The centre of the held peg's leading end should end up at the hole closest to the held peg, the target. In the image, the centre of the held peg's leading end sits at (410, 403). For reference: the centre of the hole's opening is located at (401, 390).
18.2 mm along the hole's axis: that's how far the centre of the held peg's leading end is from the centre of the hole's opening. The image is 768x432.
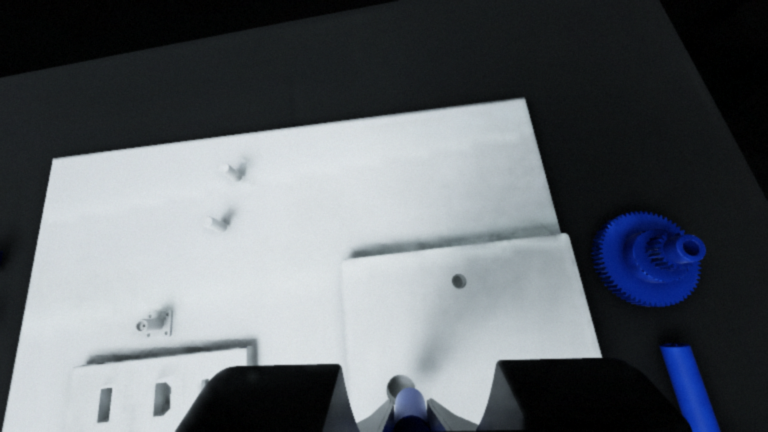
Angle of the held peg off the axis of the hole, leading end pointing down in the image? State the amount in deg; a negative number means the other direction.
1
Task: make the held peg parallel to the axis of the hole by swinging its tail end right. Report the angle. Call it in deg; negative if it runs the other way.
0
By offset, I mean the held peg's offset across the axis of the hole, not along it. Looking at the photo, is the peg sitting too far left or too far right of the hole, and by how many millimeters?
Too far right, 4.9 mm
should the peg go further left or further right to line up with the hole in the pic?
further left
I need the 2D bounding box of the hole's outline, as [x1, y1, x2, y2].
[386, 374, 415, 406]
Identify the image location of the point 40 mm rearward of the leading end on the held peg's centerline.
(411, 430)
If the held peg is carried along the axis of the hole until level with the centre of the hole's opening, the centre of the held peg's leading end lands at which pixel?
(409, 394)
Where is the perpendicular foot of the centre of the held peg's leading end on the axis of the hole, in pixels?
(400, 399)
